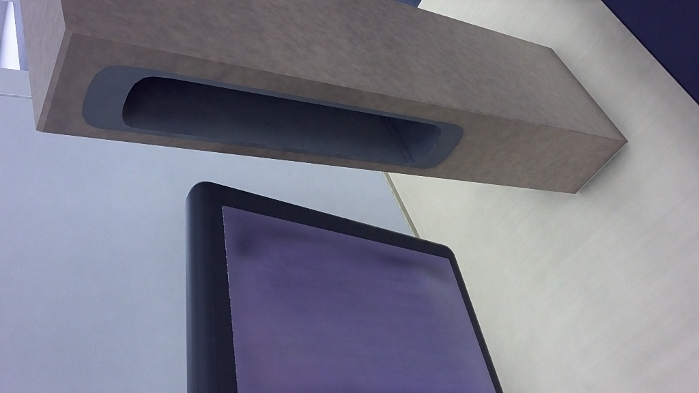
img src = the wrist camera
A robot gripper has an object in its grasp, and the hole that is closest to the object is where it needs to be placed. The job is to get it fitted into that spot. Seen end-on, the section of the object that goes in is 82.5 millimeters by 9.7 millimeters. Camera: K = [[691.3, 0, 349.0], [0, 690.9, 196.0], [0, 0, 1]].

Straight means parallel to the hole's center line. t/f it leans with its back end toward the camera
true
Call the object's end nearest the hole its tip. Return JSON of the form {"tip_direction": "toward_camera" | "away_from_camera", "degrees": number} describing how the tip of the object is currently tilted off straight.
{"tip_direction": "away_from_camera", "degrees": 8.0}
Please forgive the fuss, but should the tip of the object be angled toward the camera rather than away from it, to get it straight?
Yes
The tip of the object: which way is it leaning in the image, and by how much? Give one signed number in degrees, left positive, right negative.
-8.5°
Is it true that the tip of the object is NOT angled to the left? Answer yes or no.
yes
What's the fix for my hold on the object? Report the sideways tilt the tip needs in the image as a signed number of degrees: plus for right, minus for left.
-8.5°
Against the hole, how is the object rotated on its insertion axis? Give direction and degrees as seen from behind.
Clockwise 2.1°
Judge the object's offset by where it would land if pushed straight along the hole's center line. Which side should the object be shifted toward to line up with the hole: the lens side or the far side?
the lens side
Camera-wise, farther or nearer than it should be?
Farther
